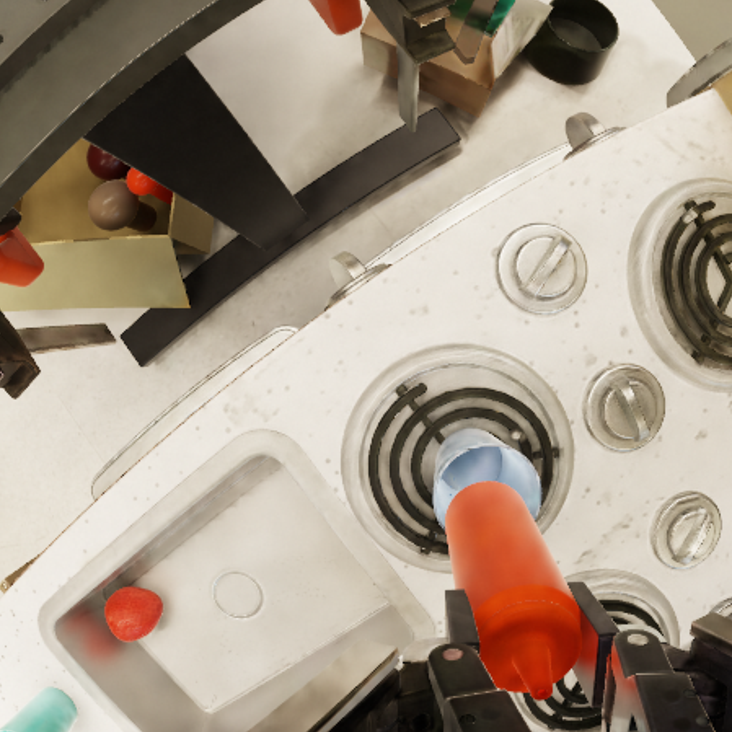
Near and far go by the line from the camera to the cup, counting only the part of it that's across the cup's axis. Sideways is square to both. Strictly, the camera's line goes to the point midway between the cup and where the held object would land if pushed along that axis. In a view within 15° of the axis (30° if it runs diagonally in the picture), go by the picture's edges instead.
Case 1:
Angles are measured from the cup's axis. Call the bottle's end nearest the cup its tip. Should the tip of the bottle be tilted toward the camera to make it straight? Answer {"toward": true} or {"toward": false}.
{"toward": false}

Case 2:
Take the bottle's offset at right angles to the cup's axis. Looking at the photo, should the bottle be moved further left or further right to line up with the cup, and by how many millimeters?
Further right, 5 mm

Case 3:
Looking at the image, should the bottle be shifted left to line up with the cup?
No

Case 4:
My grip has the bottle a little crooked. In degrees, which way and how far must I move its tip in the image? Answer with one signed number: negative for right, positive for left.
4°
